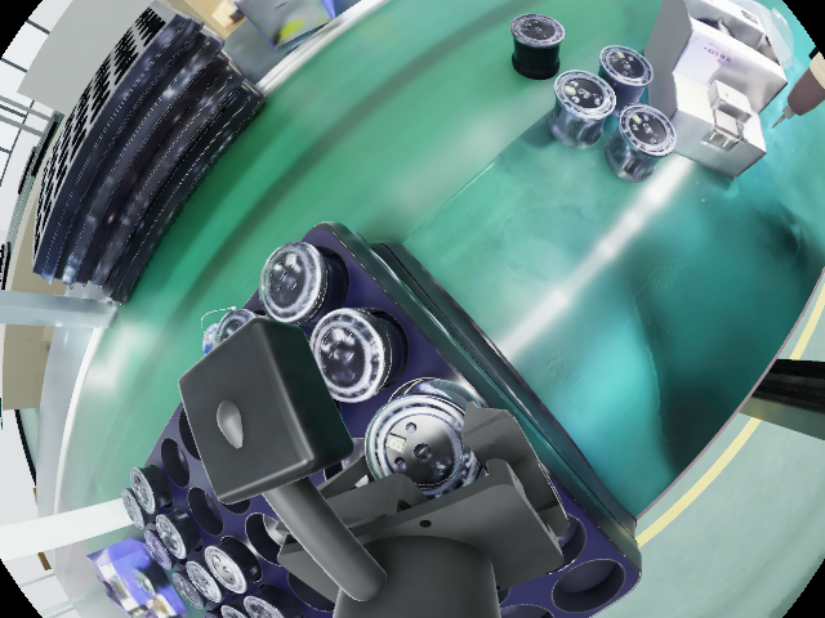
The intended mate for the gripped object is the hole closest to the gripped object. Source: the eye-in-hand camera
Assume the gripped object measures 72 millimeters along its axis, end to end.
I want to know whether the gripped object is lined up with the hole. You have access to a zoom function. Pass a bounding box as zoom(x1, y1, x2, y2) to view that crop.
zoom(320, 330, 530, 540)
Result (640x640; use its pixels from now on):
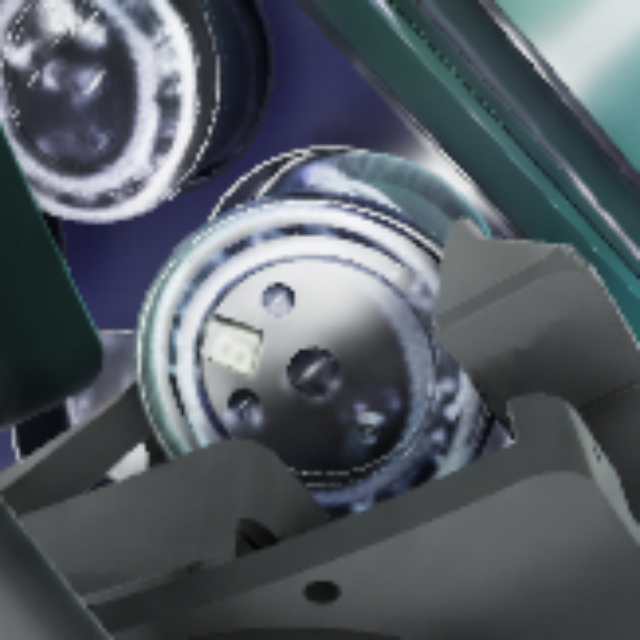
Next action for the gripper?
Move the gripped object 10.5 mm left and 2.1 mm down in the image. Then slide it straight in.
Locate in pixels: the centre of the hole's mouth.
(330, 283)
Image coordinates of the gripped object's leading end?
(364, 285)
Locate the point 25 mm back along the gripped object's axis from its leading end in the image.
(349, 311)
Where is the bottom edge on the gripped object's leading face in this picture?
(362, 410)
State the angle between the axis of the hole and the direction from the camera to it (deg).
19
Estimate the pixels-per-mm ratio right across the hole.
3.7
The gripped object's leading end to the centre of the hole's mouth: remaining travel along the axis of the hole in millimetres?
Hard to tell at this size: about 4 to 32 mm. A closer look would help.
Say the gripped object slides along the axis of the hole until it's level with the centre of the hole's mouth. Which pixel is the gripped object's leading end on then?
(369, 278)
